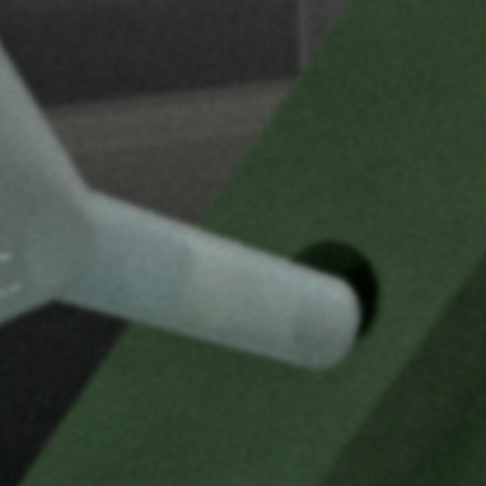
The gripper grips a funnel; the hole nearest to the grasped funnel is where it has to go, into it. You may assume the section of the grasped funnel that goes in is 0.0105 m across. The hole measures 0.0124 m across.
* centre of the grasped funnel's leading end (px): (322, 323)
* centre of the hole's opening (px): (327, 296)
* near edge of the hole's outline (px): (378, 305)
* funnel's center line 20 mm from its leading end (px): (198, 284)
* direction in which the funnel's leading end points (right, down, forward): [0.66, 0.19, 0.73]
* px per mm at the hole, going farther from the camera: 8.1
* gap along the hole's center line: 3.2 mm
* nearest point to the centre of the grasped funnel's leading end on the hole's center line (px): (314, 293)
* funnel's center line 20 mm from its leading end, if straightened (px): (234, 308)
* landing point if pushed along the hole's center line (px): (335, 325)
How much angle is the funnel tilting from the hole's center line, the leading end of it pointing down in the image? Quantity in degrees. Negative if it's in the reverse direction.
5
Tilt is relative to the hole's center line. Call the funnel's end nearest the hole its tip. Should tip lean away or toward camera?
away
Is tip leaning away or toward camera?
toward
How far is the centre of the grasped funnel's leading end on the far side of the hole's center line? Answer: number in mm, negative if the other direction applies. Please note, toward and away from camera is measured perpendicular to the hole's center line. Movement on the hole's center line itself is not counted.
-1.5
